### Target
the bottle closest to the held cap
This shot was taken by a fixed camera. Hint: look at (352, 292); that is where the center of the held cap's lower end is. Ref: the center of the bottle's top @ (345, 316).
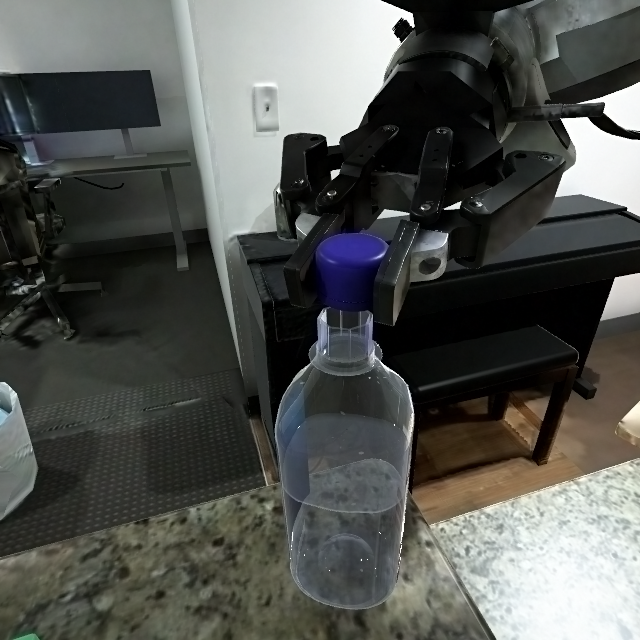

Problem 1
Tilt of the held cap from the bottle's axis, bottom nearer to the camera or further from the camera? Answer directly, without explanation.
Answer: further
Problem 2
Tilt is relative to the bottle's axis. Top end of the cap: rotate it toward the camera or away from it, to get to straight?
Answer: Away
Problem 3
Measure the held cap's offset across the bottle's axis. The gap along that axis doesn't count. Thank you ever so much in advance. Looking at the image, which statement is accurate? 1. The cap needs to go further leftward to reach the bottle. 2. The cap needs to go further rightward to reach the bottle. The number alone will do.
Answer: 1
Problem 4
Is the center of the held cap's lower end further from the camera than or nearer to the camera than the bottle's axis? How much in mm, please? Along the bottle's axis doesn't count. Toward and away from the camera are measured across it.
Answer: nearer, 3 mm
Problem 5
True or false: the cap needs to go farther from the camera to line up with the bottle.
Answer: True
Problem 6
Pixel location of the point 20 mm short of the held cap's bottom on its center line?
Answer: (354, 246)
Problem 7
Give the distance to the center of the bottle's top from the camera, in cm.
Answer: 18.2 cm
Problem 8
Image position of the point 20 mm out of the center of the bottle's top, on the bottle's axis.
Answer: (345, 272)
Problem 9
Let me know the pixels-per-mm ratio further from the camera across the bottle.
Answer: 1.1
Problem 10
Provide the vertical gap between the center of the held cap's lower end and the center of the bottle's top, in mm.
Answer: 13 mm
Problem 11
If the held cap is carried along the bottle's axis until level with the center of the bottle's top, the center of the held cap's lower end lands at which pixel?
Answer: (352, 319)
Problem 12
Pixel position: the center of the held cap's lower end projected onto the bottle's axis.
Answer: (345, 289)
